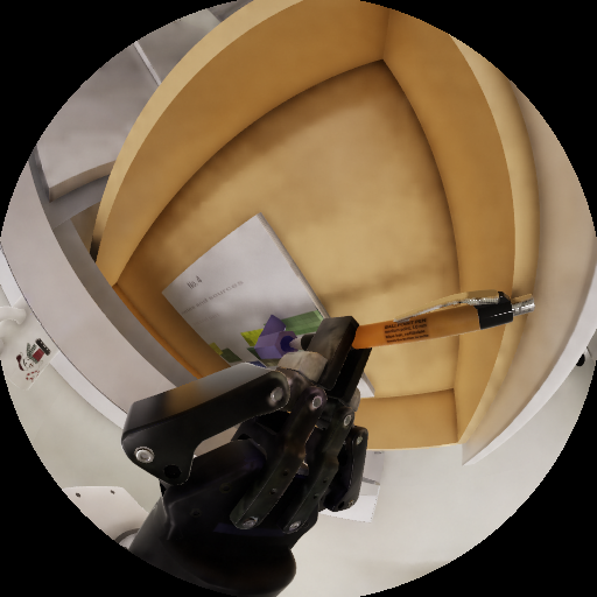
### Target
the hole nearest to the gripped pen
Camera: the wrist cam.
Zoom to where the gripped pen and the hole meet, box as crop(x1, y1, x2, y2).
crop(220, 290, 340, 410)
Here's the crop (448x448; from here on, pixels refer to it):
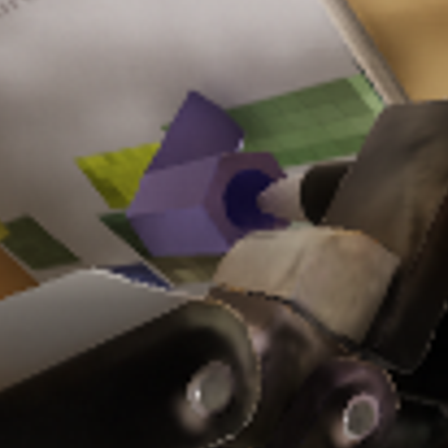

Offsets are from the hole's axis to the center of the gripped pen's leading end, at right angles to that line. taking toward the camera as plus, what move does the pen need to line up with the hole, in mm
-3 mm

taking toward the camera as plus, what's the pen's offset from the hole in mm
+3 mm

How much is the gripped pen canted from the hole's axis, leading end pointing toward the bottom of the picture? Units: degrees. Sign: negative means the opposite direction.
-2
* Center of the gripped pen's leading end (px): (263, 201)
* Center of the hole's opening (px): (252, 201)
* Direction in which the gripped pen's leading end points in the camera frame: [-0.64, 0.22, 0.74]
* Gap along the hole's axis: 9 mm
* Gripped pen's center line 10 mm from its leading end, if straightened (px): (292, 197)
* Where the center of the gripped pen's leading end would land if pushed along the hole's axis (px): (240, 204)
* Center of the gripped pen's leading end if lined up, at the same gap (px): (276, 197)
